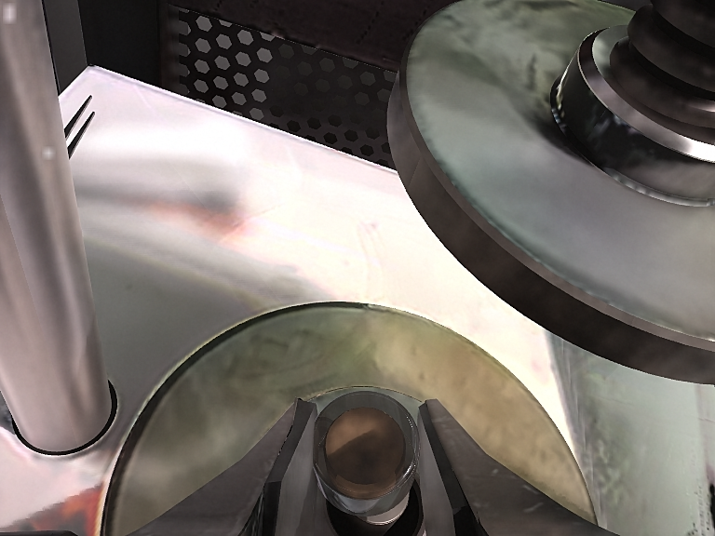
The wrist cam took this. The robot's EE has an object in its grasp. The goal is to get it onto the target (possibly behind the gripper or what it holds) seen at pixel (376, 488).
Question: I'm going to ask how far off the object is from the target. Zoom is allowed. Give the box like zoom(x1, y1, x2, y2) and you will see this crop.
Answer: zoom(250, 346, 440, 536)
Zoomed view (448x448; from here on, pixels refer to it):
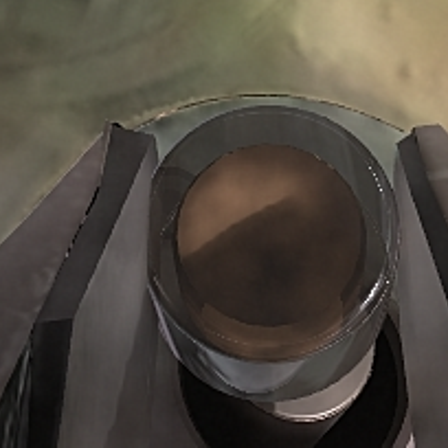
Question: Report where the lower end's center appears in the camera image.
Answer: (270, 276)
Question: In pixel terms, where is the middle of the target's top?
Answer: (297, 335)
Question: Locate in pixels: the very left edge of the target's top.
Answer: (215, 329)
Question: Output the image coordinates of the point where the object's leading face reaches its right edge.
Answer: (390, 278)
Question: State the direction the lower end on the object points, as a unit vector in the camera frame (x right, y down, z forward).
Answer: [0.02, 0.55, 0.84]
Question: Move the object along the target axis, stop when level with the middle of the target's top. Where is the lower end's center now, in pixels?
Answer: (236, 330)
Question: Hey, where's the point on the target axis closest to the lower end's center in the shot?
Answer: (335, 282)
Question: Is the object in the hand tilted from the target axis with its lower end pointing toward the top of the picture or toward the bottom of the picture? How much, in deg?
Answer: up, 5 degrees
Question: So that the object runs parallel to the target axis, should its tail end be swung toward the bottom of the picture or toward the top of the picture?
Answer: up
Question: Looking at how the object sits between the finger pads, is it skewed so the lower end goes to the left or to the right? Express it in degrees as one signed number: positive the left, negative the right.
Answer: 0
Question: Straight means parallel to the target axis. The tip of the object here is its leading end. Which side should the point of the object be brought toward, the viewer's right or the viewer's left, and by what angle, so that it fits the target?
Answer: The viewer's left, 14°
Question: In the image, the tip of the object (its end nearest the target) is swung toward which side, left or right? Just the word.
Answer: right
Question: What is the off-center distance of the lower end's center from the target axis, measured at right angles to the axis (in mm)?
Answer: 6.9 mm
